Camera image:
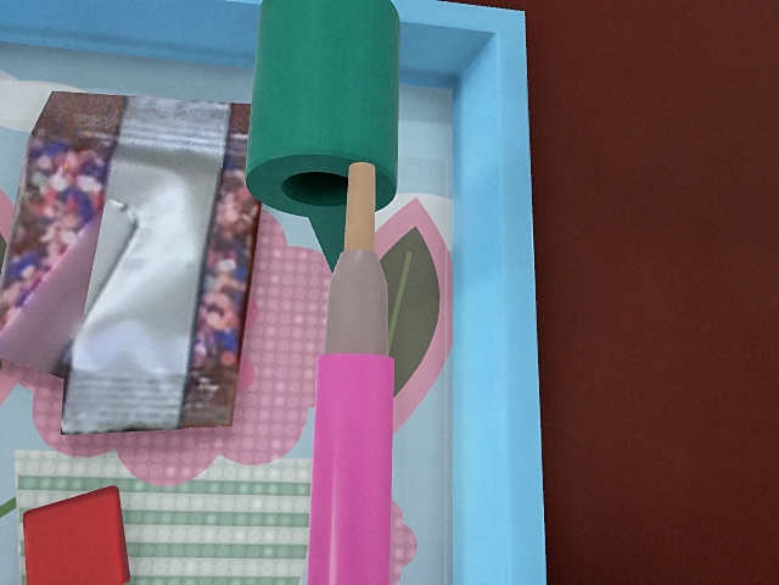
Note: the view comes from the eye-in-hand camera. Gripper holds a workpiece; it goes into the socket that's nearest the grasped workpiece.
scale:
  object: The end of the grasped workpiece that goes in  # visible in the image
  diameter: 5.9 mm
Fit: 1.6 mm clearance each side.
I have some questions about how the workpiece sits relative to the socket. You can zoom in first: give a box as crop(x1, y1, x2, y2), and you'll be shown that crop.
crop(100, 0, 550, 450)
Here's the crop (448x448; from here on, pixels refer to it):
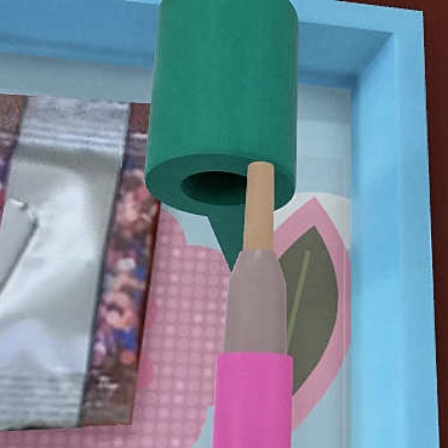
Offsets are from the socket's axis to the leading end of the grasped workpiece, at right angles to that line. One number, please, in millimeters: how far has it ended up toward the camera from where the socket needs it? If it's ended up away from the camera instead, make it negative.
+10.1 mm
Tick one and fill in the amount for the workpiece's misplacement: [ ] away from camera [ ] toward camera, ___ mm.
Toward camera, 10.1 mm
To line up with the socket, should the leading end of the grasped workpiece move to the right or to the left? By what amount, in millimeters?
Left, 4.2 mm
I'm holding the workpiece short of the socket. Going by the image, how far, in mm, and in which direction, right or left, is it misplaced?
4.2 mm, right
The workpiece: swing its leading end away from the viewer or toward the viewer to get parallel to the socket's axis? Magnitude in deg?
Away, 3°
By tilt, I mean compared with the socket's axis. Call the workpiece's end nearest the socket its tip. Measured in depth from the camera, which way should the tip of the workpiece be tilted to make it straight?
Away from the camera
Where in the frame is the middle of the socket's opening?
(220, 189)
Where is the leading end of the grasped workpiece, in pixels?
(261, 166)
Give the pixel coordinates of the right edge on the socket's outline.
(260, 191)
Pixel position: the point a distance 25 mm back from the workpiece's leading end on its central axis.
(252, 422)
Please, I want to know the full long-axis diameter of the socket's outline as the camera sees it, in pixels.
81 px
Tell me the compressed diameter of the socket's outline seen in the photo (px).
34 px
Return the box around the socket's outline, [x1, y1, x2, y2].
[179, 171, 260, 205]
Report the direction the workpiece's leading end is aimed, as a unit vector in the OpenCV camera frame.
[0.02, -0.98, 0.22]
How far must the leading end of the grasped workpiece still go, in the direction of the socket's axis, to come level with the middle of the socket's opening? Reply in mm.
2.0 mm
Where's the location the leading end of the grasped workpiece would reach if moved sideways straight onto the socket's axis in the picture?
(219, 205)
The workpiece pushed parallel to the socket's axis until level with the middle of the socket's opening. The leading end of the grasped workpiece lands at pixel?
(261, 149)
